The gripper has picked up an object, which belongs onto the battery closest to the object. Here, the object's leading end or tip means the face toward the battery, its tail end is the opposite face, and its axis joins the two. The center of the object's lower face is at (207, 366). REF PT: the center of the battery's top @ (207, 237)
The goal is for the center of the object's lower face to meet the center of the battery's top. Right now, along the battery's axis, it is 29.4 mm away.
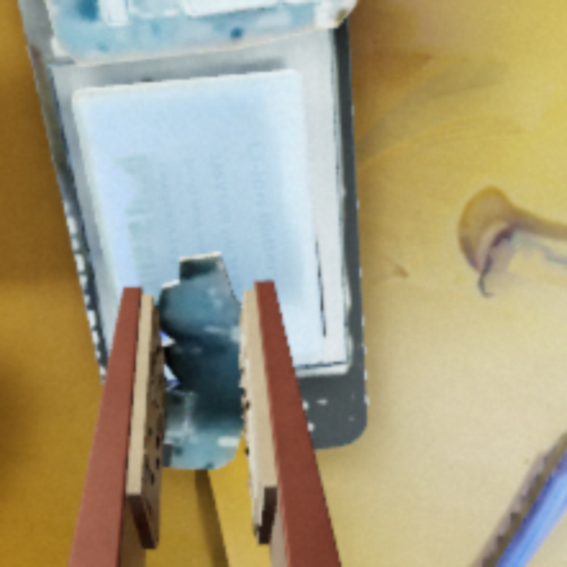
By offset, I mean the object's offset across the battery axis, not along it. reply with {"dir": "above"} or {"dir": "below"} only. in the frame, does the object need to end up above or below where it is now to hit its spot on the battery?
{"dir": "above"}
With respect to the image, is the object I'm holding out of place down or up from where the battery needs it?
down
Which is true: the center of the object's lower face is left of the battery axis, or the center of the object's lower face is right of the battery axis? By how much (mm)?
right, 0.3 mm
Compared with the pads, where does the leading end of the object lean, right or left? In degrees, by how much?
Unclear from this view: somewhere between 21.0° left and 11.0° right. A closer look or another angle would help.
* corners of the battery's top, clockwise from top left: (67, 91), (302, 51), (326, 363), (129, 389)
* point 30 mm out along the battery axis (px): (206, 261)
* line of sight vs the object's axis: 23.6°
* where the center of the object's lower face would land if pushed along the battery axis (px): (207, 324)
